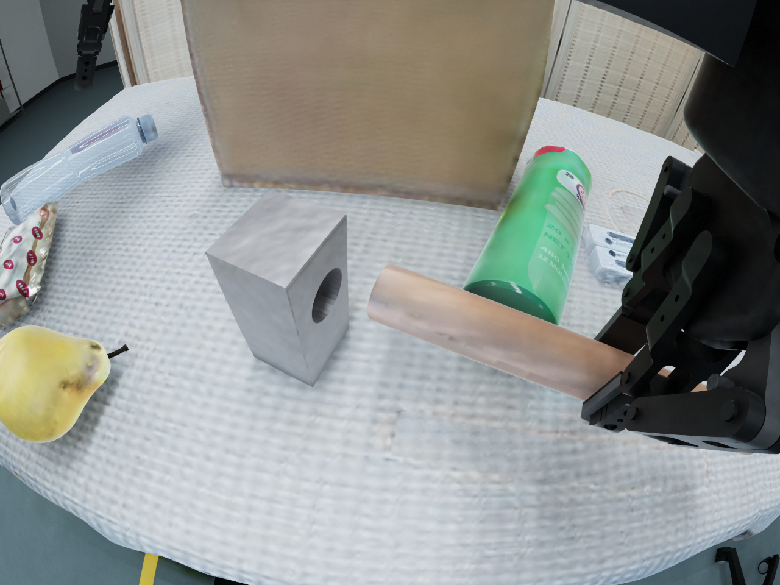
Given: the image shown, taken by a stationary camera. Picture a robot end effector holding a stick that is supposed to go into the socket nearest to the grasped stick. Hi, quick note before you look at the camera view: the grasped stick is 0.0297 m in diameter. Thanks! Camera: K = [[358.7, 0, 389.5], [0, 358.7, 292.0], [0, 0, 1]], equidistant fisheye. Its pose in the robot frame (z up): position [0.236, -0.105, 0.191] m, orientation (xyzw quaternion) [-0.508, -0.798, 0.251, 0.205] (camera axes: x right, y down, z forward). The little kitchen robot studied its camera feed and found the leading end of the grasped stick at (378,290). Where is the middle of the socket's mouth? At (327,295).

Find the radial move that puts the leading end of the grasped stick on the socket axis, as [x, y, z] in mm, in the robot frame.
[9.8, 0.0, -6.8]

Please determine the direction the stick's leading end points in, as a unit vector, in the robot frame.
[0.00, -1.00, -0.03]

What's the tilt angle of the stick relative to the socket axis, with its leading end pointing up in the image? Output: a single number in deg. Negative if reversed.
-1

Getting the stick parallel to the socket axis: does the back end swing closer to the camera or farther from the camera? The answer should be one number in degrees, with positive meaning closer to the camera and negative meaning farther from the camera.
-1
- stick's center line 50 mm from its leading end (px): (474,327)
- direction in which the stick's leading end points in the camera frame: [-0.91, -0.35, 0.22]
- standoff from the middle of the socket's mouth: 24 mm
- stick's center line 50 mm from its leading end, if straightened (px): (474,328)
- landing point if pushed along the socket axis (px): (336,274)
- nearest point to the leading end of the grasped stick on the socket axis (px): (370,313)
